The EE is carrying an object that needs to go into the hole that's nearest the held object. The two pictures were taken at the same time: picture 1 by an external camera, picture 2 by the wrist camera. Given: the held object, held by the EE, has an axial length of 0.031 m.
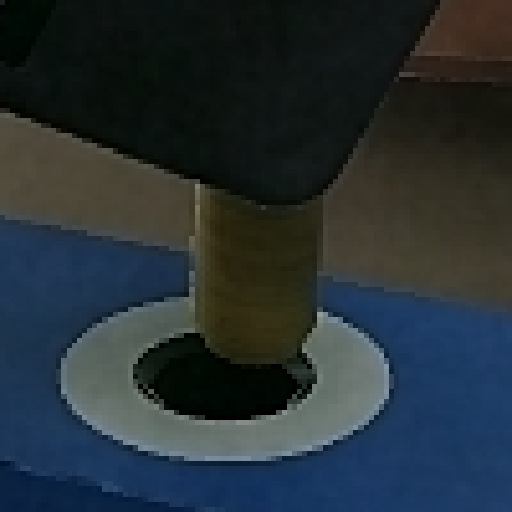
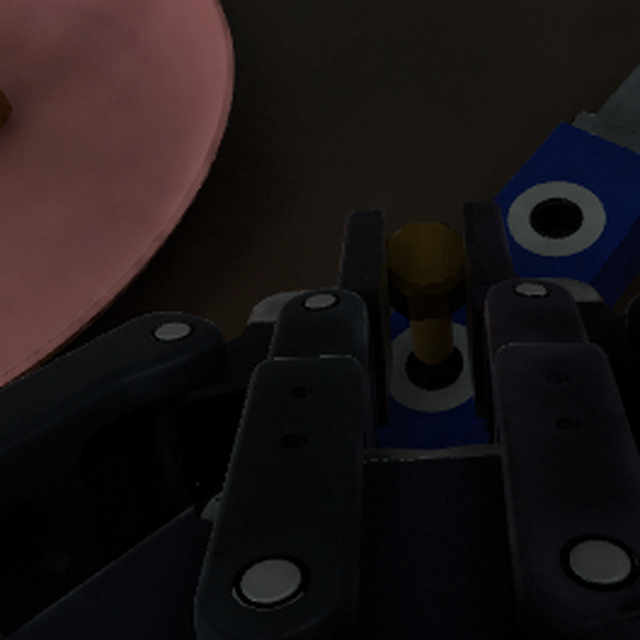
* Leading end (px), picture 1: (252, 341)
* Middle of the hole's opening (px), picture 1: (225, 373)
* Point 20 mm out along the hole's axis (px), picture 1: (224, 79)
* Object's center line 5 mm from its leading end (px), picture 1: (256, 271)
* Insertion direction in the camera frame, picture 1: [0.01, 0.97, 0.23]
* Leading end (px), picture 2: (433, 351)
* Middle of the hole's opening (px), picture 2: (434, 364)
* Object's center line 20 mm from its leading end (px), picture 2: (428, 290)
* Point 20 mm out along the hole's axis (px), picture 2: (420, 307)
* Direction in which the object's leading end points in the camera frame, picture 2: [0.02, 0.60, 0.80]
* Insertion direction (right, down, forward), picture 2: [0.10, 0.58, 0.81]
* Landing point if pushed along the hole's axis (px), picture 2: (434, 357)
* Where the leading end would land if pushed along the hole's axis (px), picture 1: (252, 370)
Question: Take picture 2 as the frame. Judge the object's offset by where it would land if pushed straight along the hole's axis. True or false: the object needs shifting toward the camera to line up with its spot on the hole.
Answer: True
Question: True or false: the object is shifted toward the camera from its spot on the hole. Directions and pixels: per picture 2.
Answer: False
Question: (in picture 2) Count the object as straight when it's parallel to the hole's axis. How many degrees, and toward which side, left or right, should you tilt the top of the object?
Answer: 4.6 degrees, left
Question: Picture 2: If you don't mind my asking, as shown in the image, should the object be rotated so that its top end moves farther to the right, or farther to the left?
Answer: Its top end should move 4.6° farther to the left.
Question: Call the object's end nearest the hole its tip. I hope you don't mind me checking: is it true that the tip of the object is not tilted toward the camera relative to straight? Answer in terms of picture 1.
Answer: Yes
